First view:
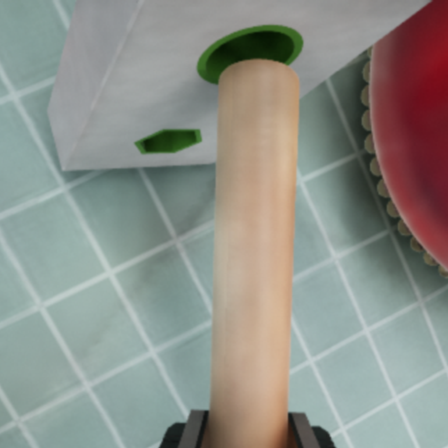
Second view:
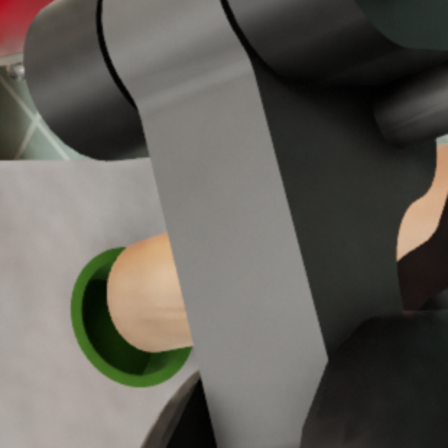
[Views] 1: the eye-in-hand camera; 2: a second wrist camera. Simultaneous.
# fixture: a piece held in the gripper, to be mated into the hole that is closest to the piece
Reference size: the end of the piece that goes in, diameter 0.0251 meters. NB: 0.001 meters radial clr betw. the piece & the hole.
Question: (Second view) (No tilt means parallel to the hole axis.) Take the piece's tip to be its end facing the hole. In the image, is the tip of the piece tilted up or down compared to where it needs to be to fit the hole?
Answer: up

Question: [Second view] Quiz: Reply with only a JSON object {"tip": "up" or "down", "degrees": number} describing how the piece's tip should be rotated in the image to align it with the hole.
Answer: {"tip": "down", "degrees": 12}

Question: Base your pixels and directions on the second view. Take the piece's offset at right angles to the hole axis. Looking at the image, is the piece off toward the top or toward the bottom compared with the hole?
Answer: It's off toward the top of the image.

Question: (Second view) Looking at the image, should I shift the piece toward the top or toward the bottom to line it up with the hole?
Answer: Shift it toward the bottom of the image.

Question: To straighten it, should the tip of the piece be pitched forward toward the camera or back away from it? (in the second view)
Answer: The tip should be pitched back away from the camera.

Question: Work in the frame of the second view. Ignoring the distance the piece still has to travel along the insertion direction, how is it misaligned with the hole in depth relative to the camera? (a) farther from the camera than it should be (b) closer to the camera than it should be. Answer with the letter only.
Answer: a

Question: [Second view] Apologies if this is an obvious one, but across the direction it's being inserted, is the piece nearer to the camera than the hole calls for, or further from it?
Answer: further

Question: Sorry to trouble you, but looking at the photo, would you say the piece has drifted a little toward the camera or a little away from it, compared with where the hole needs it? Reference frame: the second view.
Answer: away
